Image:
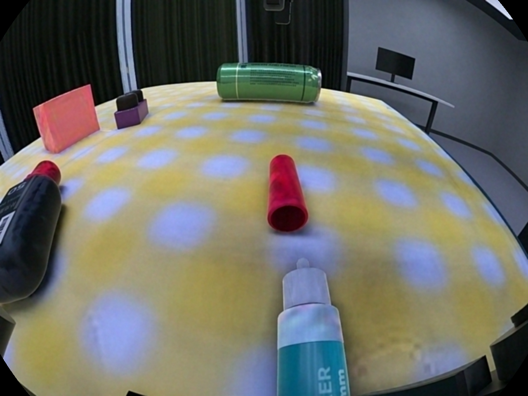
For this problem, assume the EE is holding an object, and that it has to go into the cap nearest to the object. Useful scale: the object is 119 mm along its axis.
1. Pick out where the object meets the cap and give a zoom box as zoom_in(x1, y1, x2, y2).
zoom_in(140, 116, 420, 396)
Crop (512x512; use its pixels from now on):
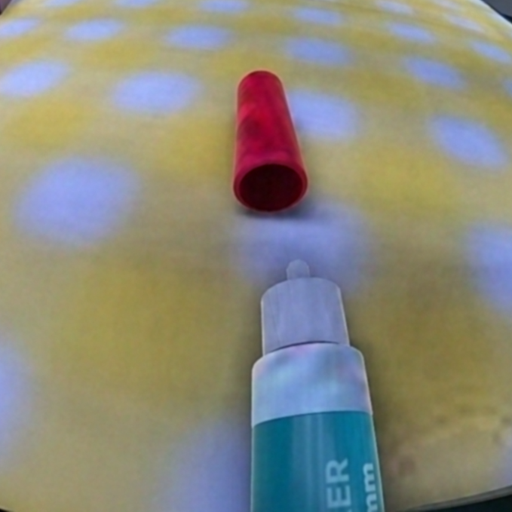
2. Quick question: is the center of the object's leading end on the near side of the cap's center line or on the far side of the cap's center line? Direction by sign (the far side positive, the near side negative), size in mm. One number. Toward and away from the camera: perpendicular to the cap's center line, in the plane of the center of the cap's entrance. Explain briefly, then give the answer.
Leading end at [296, 261], cap at [270, 188]
Gap along the axis ≈ 22.9 mm
Pushed straight in, it lands at [283, 171]
Its miss has a component of 14.8 px to the near side
Scale that way ≈ 3.47 px/mm
Offset = 14.8 / 3.47 = 4.3 mm
Answer: -4.3
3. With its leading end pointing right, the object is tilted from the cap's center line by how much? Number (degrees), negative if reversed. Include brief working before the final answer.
Leading end at [296, 261]
30 mm back along its center line: [314, 443]
If it were straight, that would be at [317, 443]
The difference has a component of 2.6 px left
At about 7.93 px/mm, that's 2.6 / 7.93 = 0.3 mm
Its rear end leans asin(0.3 / 30) = 1° that way, so its leading end points right
Answer: +1
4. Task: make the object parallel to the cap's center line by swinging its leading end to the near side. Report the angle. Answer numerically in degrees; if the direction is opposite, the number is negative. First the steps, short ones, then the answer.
Leading end at [296, 261]
30 mm back along its center line: [314, 443]
If it were straight, that would be at [317, 443]
The difference has a component of 0.1 px to the near side
At about 1.01 px/mm, that's 0.1 / 1.01 = 0.1 mm
Its rear end leans asin(0.1 / 30) = 0° that way
Answer: 0
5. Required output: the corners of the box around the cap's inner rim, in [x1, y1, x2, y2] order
[239, 163, 302, 209]
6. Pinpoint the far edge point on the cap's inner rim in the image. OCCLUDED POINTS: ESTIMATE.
[274, 209]
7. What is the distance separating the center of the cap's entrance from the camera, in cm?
8.4 cm
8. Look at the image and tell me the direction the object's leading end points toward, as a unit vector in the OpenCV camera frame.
[0.02, -0.61, 0.79]
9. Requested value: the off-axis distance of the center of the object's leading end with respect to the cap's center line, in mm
5.3 mm
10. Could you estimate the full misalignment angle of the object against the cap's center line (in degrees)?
1°
